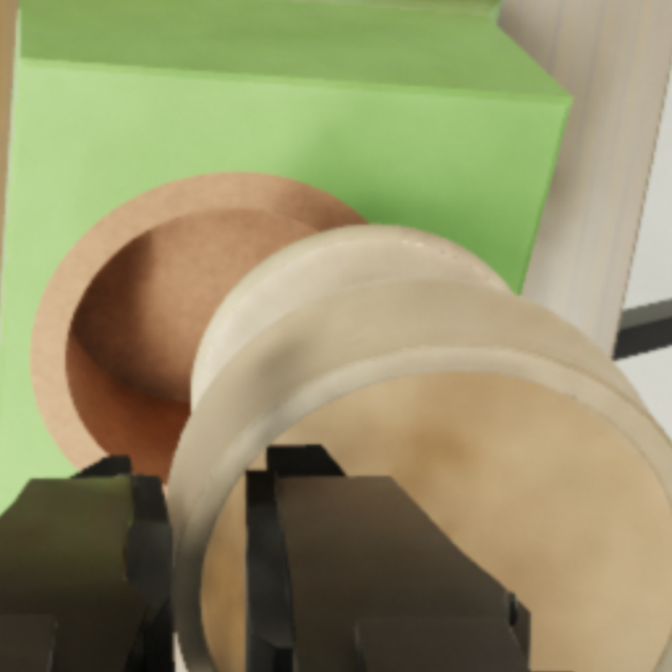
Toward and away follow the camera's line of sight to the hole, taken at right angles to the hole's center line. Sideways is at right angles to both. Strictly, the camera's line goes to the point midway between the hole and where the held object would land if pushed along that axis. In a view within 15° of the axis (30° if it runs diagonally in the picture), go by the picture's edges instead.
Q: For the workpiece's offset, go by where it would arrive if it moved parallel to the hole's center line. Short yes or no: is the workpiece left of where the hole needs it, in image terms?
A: No

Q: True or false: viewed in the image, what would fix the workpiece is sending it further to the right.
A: False

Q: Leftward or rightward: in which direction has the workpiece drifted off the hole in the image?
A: Rightward

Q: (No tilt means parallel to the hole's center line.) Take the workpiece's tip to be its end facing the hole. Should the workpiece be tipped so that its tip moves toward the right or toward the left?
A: Its tip should move toward the left.

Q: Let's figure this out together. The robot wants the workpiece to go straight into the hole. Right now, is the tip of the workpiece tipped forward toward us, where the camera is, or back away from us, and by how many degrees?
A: Back away from us, 10 degrees.

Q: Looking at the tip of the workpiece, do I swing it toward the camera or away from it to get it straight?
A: Toward
